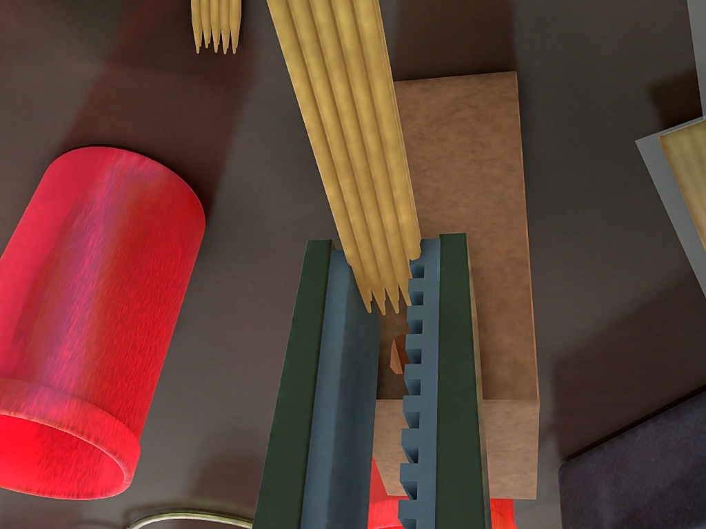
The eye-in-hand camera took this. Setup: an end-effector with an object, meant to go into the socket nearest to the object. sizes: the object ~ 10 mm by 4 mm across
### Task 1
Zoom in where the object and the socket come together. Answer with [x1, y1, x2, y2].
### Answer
[270, 50, 650, 430]
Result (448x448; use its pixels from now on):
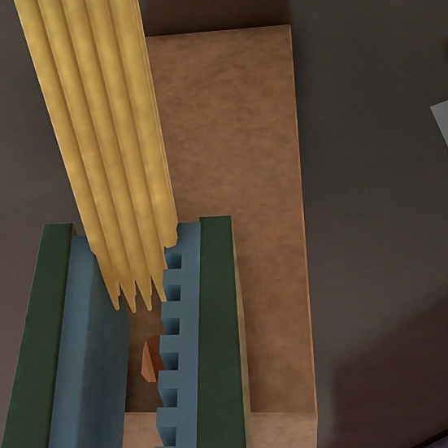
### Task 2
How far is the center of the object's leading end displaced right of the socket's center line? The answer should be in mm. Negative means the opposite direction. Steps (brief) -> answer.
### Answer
Leading end at [151, 304], socket at [191, 357]
Gap along the axis ≈ 13.9 mm
Pushed straight in, it lands at [164, 363]
Its miss has a component of 28.0 px left
Scale that way ≈ 7.29 px/mm
Offset = 28.0 / 7.29 = 3.8 mm
Answer: -3.8
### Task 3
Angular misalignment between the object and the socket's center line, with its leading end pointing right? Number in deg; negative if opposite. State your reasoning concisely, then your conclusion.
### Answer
Leading end at [151, 304]
30 mm back along its center line: [108, 128]
If it were straight, that would be at [111, 127]
The difference has a component of 2.9 px left
At about 10.15 px/mm, that's 2.9 / 10.15 = 0.3 mm
Its rear end leans asin(0.3 / 30) = 1° that way, so its leading end points right
Answer: 1
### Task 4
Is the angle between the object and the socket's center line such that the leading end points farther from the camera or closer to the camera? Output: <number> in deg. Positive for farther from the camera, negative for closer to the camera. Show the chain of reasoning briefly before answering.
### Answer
If it were straight, the object would be seen about 37° from end-on
It's seen about 37° from end-on
Its rear end leans 37 - 37 = 0°
Answer: 0
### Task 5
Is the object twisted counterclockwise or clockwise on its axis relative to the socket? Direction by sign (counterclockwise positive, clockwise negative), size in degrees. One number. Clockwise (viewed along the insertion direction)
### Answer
1
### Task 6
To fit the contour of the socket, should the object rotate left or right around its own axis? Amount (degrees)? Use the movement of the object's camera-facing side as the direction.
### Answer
Left, 1°
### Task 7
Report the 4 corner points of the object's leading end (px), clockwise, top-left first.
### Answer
[117, 297], [186, 294], [185, 312], [115, 315]
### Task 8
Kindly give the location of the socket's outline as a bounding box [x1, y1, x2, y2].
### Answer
[140, 333, 242, 382]
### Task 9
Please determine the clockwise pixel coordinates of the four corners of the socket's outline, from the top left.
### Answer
[144, 335], [241, 333], [242, 381], [140, 382]
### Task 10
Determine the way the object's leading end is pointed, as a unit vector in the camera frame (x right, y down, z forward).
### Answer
[0.19, 0.63, 0.76]
